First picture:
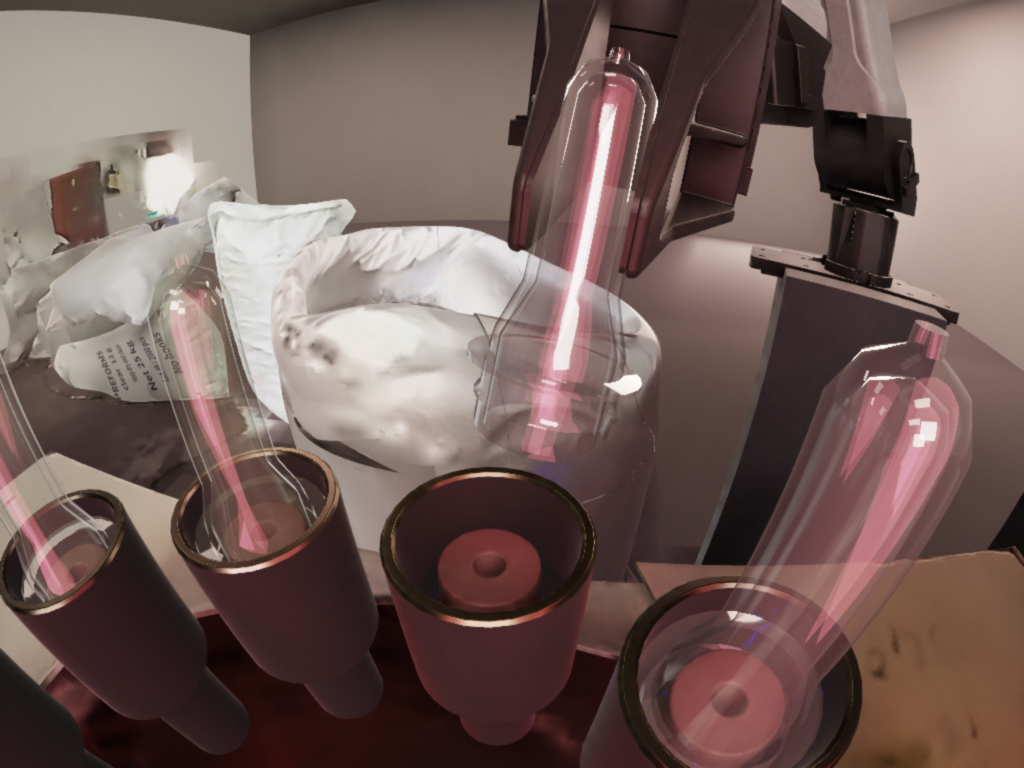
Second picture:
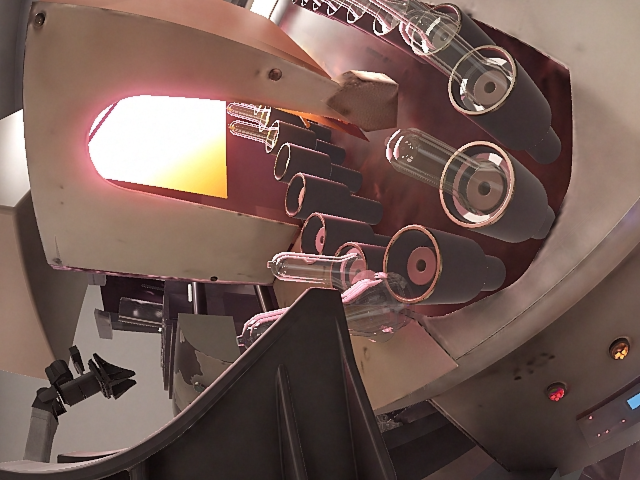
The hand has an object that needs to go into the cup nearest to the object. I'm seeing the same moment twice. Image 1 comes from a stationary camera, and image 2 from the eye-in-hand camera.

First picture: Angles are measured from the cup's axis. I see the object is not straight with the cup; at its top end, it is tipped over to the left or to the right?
It is tipped to the right.

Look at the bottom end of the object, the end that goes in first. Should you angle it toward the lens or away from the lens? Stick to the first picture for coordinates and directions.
away

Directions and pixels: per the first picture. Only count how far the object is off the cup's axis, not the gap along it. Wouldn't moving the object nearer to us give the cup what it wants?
Yes

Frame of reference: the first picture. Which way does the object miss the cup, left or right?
right
